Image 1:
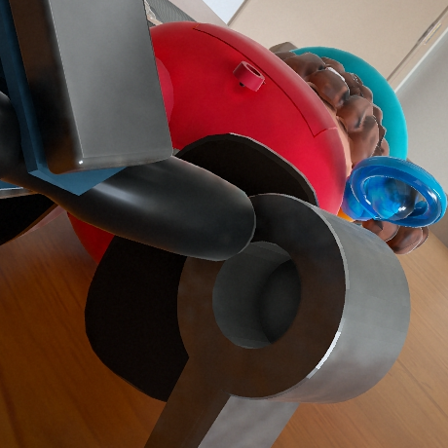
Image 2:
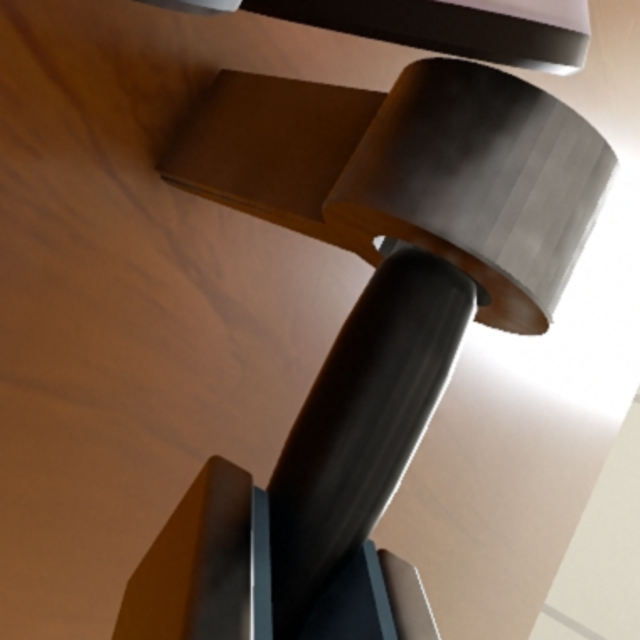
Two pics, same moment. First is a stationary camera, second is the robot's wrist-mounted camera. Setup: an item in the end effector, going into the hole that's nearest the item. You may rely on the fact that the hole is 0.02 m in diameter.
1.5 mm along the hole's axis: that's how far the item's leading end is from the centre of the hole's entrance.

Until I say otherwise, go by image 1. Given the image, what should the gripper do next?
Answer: Shift the item 11.0 mm toward the bottom of the picture and 8.2 mm toward the viewer. Then slide it straight in.
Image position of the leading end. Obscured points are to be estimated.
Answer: (233, 227)
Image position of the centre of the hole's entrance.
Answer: (255, 294)
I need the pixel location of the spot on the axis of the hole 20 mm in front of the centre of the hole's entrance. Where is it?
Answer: (185, 277)
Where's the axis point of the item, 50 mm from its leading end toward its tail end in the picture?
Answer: (26, 152)
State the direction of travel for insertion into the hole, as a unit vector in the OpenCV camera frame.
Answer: [0.59, 0.14, 0.80]
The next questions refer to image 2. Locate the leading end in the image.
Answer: (440, 261)
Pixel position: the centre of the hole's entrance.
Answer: (431, 272)
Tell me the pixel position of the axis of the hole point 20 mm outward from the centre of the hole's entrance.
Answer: (368, 392)
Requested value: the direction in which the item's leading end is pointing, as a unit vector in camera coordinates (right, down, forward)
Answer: [0.45, -0.83, 0.32]
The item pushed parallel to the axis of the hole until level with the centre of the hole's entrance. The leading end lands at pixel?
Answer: (445, 251)
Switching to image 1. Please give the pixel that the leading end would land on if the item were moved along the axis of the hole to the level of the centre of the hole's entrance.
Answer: (238, 228)
